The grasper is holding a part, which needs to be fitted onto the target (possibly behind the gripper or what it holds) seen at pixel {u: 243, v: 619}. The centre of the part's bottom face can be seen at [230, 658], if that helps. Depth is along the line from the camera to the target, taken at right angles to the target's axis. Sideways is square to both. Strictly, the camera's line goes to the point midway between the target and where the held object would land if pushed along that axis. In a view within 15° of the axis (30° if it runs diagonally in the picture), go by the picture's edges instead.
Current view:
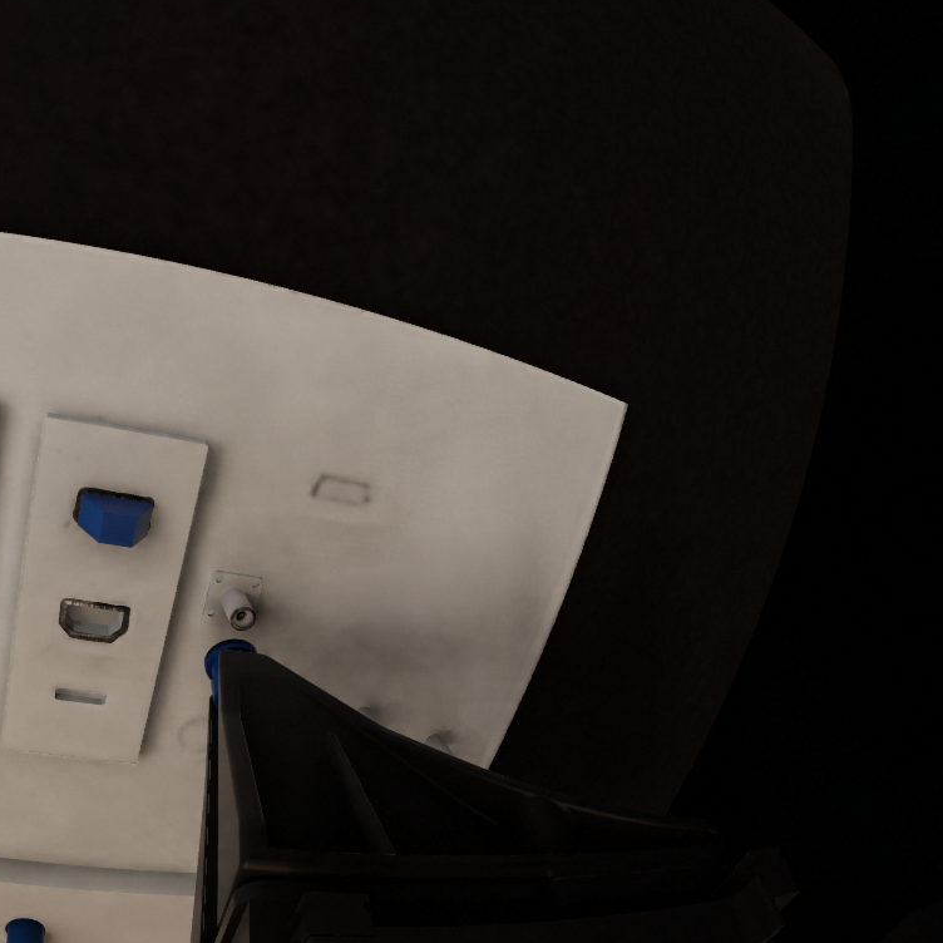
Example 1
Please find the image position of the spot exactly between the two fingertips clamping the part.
[240, 674]
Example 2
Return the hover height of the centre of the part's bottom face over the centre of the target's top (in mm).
34.2 mm
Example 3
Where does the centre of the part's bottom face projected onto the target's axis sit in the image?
[270, 675]
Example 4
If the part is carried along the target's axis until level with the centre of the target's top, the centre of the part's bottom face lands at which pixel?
[208, 603]
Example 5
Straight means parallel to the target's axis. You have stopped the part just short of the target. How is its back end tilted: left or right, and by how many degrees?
Left, 6°
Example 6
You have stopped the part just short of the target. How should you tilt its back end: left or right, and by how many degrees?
Right, 6°
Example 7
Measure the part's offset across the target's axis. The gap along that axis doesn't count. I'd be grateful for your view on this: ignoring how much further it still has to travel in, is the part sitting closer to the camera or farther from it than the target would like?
closer
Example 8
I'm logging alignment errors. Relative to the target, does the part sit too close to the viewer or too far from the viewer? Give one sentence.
It sits too close to the viewer.
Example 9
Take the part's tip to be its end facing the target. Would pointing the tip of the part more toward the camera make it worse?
Yes
